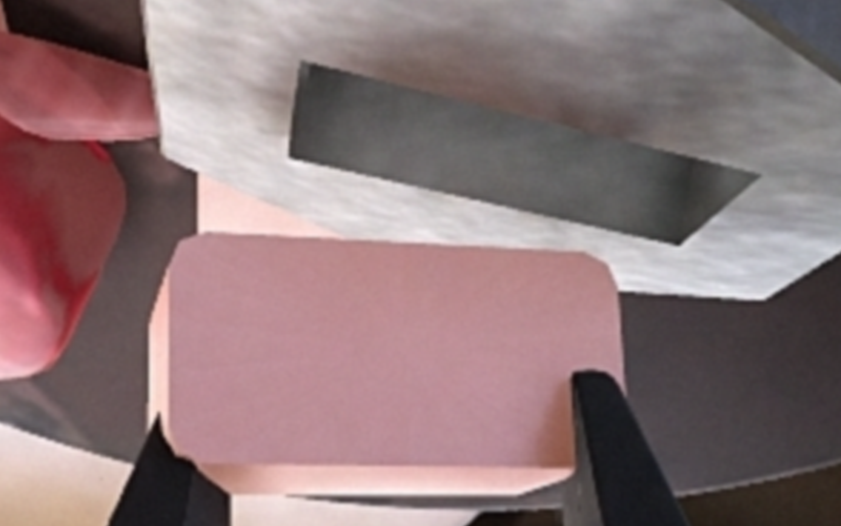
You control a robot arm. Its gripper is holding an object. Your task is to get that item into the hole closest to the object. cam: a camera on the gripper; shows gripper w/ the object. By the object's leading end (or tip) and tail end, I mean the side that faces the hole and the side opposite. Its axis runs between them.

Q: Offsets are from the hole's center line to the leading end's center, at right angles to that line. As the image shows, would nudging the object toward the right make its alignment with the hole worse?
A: No

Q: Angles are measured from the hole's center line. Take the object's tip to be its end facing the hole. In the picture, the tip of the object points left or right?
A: left

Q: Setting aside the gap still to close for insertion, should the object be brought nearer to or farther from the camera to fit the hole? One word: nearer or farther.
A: nearer

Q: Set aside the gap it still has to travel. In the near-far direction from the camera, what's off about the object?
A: It's too far from the camera.

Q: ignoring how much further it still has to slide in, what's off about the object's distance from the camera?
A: it's too far
